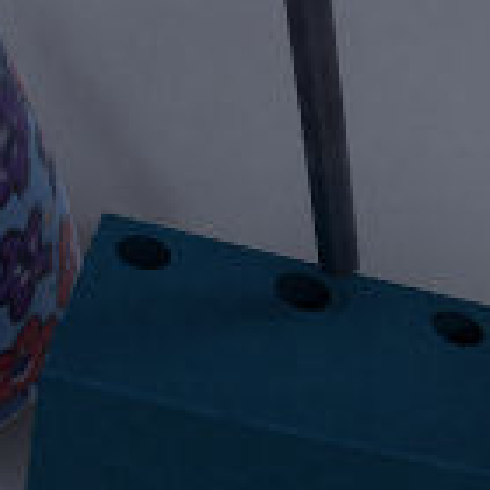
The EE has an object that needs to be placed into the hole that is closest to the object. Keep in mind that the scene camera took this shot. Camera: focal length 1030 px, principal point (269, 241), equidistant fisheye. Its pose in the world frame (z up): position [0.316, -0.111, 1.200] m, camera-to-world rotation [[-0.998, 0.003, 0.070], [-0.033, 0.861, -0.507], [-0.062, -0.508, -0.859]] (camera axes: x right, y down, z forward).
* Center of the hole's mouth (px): (303, 291)
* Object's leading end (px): (340, 266)
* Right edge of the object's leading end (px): (360, 267)
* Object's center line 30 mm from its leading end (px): (319, 88)
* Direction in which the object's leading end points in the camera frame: [0.13, 0.79, 0.60]
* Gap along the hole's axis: 5 mm
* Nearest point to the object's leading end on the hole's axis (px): (312, 263)
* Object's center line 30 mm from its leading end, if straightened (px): (400, 87)
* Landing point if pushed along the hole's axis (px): (330, 293)
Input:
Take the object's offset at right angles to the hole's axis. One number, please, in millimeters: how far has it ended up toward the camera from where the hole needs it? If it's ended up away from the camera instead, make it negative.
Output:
-2 mm
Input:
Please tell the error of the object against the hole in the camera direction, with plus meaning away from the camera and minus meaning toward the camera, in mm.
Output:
+2 mm
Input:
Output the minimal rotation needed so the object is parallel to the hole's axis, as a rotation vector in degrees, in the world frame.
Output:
[4, -19, -8]
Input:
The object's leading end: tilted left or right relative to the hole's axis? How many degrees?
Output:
Right, 20°
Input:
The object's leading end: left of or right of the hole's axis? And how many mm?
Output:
Right, 4 mm
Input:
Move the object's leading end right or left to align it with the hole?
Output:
Left
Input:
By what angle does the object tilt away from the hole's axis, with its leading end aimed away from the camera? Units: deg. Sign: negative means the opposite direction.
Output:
8
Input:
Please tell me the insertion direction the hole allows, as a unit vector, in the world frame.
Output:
[0.27, 0.43, -0.86]
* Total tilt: 21°
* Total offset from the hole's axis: 4 mm
